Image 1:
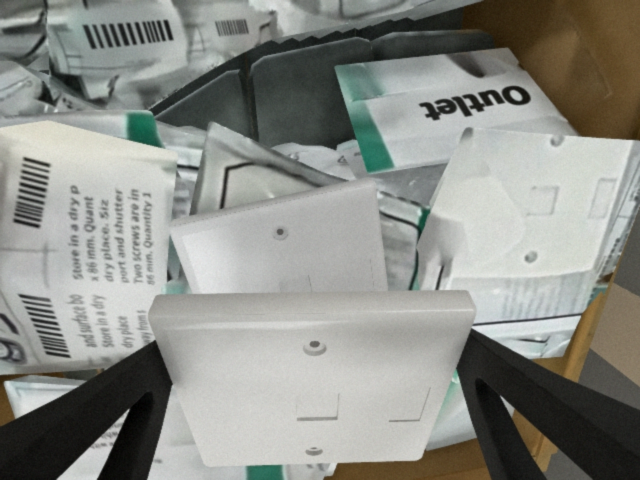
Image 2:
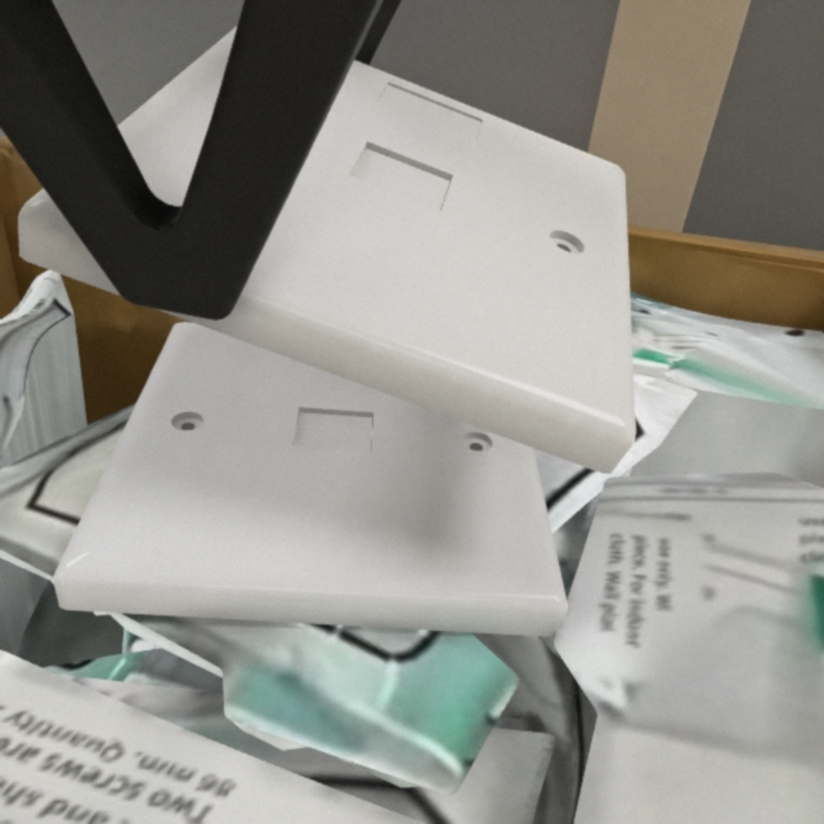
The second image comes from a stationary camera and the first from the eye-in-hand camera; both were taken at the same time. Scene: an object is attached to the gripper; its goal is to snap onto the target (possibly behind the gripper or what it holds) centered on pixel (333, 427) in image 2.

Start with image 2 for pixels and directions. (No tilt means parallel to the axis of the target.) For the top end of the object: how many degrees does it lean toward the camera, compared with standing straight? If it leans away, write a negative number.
+10°
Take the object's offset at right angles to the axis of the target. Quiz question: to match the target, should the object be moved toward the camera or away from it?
Away from it
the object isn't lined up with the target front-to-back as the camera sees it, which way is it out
forward, toward the camera
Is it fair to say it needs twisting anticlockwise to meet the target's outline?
Yes
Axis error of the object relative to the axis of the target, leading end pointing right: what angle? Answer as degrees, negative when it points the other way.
-12
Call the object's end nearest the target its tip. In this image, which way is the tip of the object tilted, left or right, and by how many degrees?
Left, 12 degrees
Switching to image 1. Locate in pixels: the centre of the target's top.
(296, 294)
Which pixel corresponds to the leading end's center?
(313, 383)
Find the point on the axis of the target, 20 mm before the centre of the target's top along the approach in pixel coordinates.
(302, 319)
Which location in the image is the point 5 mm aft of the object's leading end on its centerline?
(314, 396)
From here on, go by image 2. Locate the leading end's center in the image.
(387, 220)
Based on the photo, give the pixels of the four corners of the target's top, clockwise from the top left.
(176, 318), (508, 342), (564, 586), (59, 560)
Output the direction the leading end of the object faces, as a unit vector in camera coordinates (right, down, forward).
[-0.30, 0.68, 0.67]
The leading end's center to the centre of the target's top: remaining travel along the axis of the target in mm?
47.4 mm
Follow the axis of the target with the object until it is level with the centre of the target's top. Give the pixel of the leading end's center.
(371, 431)
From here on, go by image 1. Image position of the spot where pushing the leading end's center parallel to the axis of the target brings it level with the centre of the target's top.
(298, 309)
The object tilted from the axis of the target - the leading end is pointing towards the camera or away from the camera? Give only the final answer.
towards
